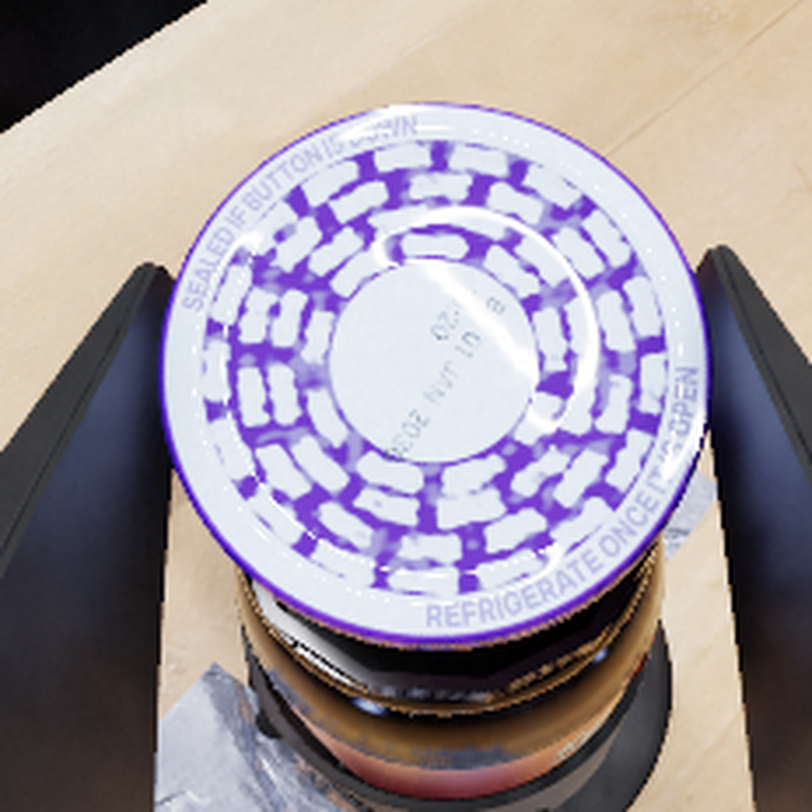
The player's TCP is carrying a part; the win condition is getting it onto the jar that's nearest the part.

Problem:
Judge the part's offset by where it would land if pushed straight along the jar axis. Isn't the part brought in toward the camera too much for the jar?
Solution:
No

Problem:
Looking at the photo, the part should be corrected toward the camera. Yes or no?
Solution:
Yes

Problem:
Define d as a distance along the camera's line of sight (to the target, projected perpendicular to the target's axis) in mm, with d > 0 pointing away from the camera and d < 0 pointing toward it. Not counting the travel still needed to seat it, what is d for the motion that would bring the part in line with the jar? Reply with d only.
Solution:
-5.5

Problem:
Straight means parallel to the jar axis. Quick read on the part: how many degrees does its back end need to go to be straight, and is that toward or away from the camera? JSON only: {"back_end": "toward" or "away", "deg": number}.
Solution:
{"back_end": "away", "deg": 15.4}

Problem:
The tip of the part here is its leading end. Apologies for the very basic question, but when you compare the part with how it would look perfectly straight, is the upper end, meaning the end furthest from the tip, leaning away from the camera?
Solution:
No
